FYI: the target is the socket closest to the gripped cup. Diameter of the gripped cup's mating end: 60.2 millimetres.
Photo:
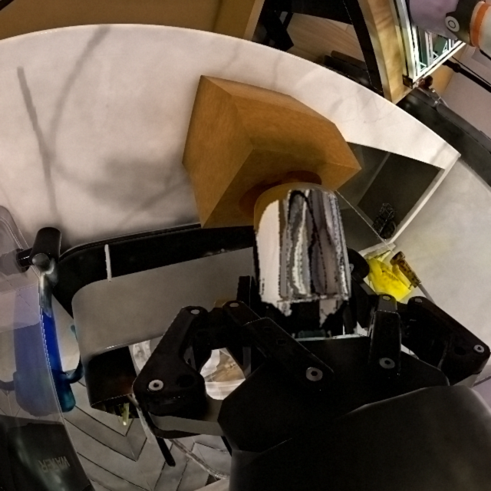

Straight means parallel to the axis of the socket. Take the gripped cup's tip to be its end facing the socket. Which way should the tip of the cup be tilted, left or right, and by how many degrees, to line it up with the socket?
Left, 15 degrees

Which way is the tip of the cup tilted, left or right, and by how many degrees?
Right, 15 degrees

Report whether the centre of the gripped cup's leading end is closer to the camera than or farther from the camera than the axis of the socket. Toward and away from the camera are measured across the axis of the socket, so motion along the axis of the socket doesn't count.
closer

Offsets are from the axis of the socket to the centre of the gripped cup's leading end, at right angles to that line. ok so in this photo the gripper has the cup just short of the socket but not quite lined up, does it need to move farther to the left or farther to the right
farther to the left
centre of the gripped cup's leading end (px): (295, 199)
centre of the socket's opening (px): (280, 197)
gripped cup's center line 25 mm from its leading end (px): (298, 233)
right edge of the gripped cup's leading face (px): (334, 195)
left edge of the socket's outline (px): (240, 213)
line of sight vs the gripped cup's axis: 65°
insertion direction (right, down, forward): [-0.27, -0.92, 0.30]
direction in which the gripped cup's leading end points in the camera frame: [-0.01, -0.97, 0.26]
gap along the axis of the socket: 8 mm
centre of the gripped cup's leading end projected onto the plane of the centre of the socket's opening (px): (291, 189)
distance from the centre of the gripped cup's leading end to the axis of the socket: 11 mm
